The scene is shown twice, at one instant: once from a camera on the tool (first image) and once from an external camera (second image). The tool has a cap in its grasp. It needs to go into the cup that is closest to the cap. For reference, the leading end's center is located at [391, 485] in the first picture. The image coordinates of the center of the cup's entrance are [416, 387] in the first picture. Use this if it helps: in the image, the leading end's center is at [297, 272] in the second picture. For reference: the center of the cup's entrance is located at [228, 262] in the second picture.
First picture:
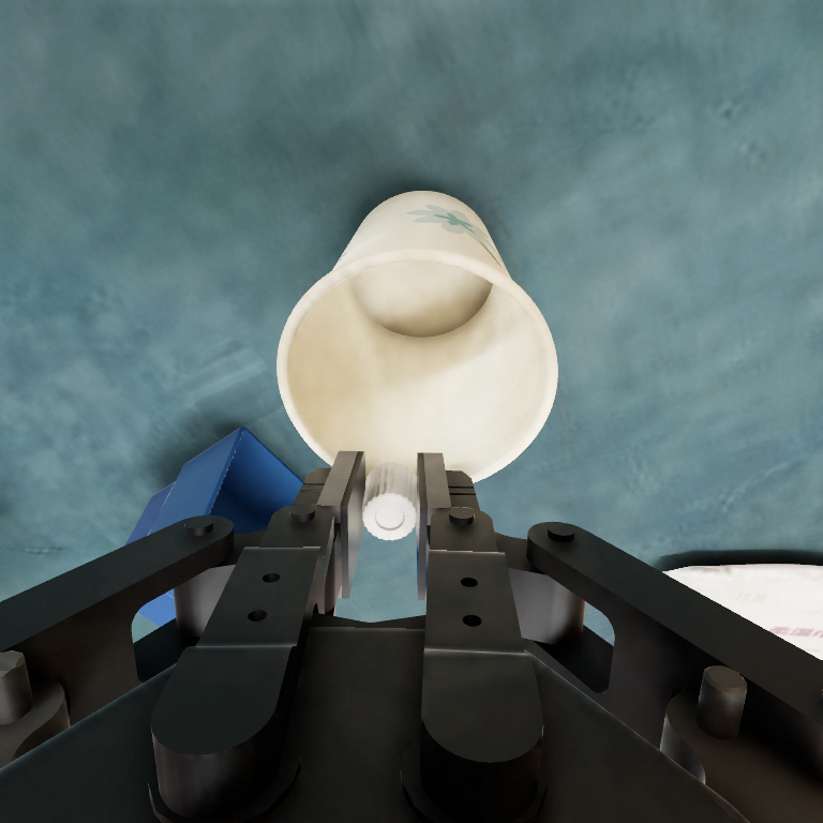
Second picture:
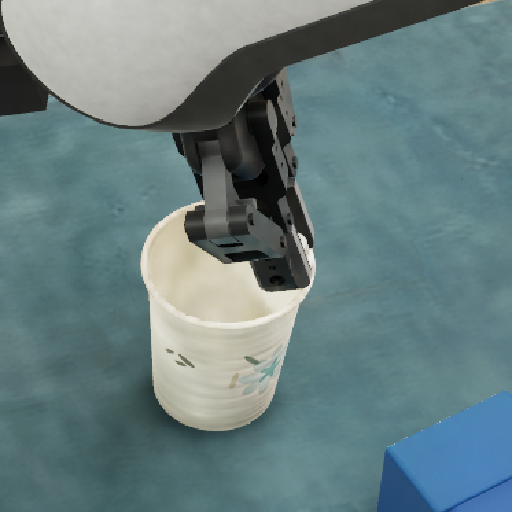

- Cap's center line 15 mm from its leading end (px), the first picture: [390, 511]
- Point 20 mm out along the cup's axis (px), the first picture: [416, 432]
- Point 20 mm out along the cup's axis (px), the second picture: [230, 231]
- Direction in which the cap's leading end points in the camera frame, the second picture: [0.16, 0.69, 0.71]
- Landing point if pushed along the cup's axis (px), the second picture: [297, 280]
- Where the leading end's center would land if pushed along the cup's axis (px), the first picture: [392, 474]
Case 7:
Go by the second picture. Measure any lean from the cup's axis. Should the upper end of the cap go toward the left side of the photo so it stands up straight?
No
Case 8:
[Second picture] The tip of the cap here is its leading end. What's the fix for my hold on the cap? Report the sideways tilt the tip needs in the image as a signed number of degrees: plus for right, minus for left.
-14.0°
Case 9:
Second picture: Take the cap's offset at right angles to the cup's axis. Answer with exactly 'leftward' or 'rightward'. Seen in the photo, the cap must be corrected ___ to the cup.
leftward
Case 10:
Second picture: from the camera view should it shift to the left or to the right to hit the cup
to the left
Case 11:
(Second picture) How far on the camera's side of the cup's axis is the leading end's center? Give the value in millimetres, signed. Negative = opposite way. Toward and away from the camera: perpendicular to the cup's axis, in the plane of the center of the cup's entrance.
6.8
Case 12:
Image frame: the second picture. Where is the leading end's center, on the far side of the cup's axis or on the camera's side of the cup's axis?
Camera's side
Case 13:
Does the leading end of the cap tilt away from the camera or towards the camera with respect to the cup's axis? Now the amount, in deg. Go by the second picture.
Towards, 0.4°
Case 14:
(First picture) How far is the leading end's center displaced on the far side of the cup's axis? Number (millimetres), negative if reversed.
29.6
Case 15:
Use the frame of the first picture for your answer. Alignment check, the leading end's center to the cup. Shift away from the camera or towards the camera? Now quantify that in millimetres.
Towards, 29.6 mm
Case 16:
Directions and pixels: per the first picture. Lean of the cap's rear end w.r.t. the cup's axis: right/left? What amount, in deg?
0.0°
